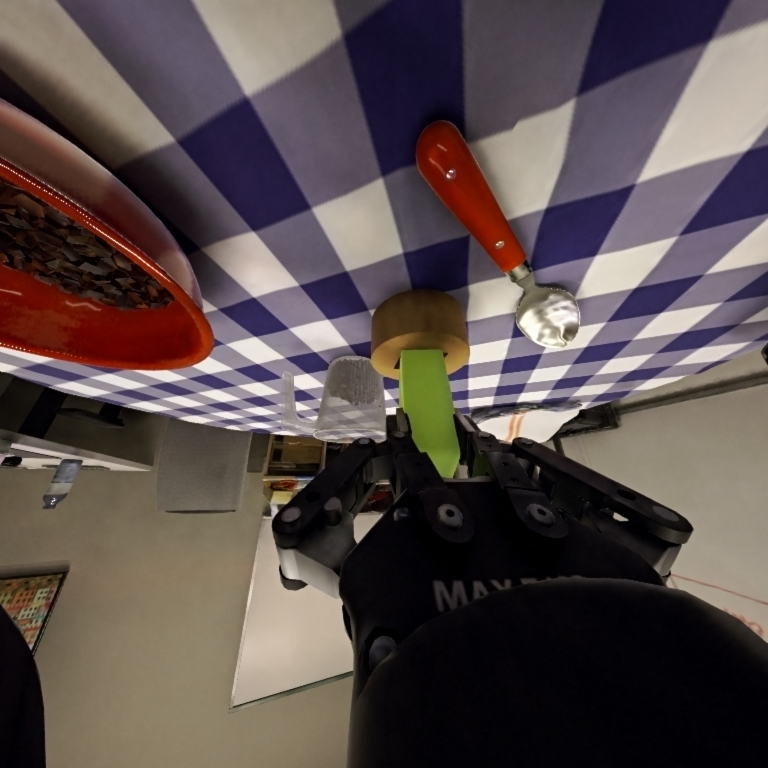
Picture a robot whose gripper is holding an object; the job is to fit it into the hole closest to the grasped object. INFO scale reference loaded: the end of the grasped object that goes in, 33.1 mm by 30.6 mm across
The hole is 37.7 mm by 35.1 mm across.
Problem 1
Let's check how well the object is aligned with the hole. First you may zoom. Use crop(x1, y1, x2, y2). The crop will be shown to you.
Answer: crop(350, 300, 570, 520)
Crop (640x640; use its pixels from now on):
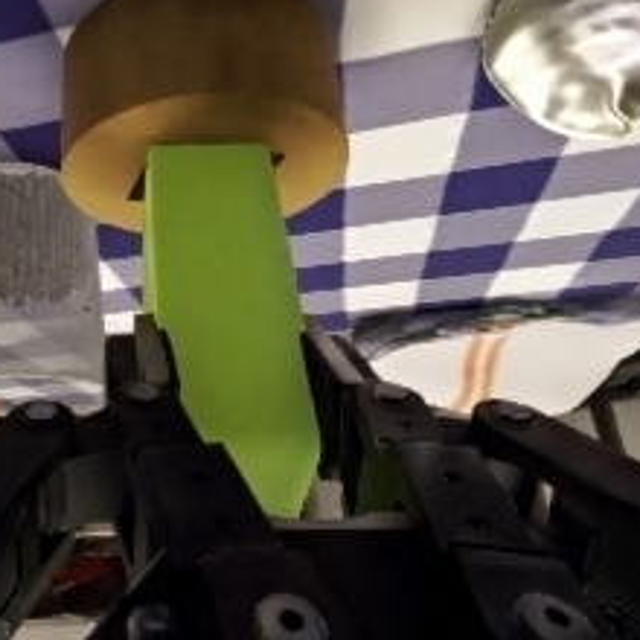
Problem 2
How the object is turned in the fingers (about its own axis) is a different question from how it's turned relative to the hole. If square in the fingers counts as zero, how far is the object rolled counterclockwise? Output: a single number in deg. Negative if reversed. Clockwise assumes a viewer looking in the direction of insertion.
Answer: 0.9
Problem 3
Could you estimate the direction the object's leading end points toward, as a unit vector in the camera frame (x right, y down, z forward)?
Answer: [0.00, -0.82, 0.58]
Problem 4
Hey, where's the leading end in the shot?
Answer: [201, 176]
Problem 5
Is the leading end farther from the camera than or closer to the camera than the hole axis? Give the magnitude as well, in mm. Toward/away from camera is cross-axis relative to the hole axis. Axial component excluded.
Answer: 7 mm closer
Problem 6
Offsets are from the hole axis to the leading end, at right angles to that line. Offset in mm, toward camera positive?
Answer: 7 mm
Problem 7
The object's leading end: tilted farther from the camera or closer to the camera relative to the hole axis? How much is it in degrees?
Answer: 11.2° farther
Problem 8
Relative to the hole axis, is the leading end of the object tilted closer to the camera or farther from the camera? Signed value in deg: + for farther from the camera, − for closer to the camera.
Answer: 11.2
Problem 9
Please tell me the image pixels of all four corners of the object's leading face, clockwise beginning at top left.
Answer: [150, 140], [266, 140], [246, 208], [143, 208]
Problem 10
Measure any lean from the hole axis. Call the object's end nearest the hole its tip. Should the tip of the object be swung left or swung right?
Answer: It should be swung right.
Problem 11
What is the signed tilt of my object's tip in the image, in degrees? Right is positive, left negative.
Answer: -1.8°
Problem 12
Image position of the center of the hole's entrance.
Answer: [201, 178]
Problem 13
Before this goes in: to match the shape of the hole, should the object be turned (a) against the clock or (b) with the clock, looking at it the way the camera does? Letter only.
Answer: b
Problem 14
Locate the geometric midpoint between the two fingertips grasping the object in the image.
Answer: [217, 350]
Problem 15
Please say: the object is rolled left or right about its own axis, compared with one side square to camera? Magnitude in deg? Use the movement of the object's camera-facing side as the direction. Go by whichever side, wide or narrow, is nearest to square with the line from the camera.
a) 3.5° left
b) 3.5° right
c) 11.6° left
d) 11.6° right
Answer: d
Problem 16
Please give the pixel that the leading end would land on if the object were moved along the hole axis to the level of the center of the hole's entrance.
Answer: [200, 166]
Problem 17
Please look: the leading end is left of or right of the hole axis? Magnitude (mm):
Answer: 0 mm
